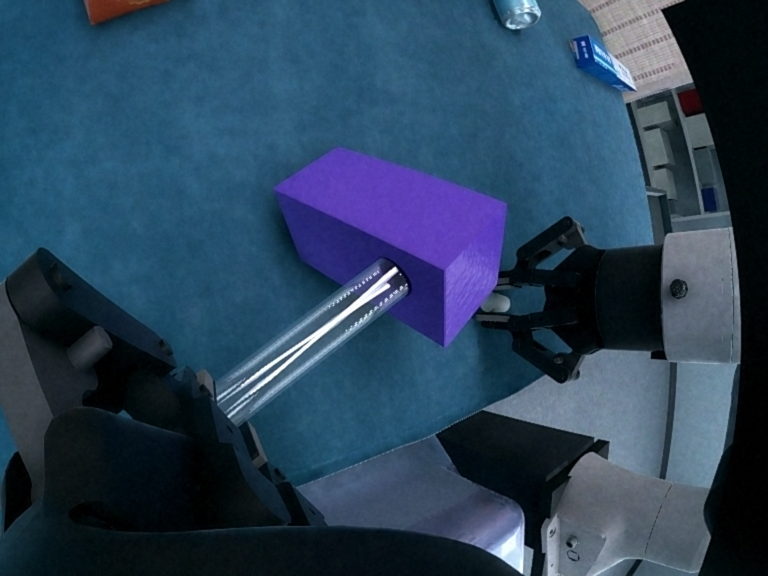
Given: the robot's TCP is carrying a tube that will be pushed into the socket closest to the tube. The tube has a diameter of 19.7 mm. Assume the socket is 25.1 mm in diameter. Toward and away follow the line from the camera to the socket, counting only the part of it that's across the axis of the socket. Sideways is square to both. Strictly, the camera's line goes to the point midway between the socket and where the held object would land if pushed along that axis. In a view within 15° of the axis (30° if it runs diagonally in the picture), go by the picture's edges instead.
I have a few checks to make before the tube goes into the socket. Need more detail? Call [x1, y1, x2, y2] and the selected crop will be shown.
[230, 160, 500, 430]
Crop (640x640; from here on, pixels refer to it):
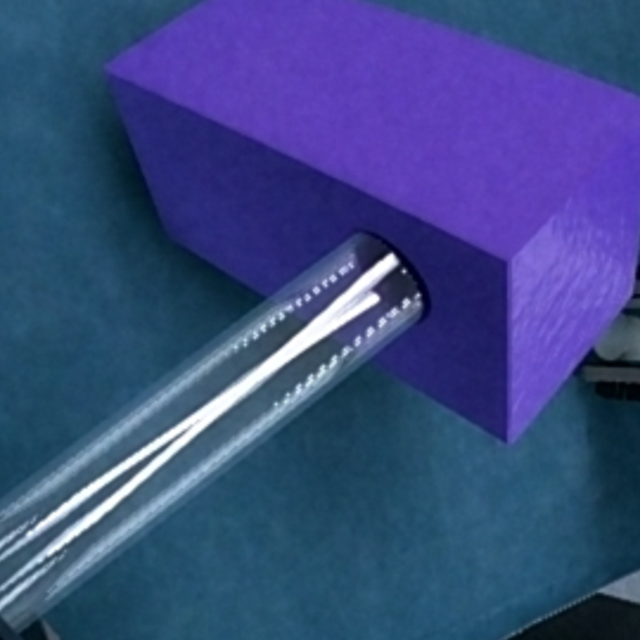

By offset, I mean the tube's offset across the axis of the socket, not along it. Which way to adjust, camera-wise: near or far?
Far.

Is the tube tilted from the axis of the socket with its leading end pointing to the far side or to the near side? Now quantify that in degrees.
Near side, 5 degrees

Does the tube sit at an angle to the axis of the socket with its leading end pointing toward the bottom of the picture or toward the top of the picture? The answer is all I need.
Down

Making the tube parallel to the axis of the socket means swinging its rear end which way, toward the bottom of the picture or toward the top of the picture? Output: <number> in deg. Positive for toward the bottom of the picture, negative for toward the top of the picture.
6

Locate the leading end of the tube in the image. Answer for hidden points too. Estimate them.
[387, 276]

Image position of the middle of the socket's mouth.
[383, 276]

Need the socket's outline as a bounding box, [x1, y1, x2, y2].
[338, 227, 431, 323]

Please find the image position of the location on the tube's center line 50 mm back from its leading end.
[173, 440]

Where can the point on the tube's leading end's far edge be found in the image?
[373, 290]

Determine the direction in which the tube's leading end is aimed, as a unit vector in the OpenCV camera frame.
[0.74, -0.57, 0.35]

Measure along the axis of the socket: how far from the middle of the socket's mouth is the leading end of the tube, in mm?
7.1 mm

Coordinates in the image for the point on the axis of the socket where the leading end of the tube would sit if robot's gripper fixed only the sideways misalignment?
[361, 298]

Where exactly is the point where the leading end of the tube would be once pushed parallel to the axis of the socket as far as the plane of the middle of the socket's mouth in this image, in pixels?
[410, 254]
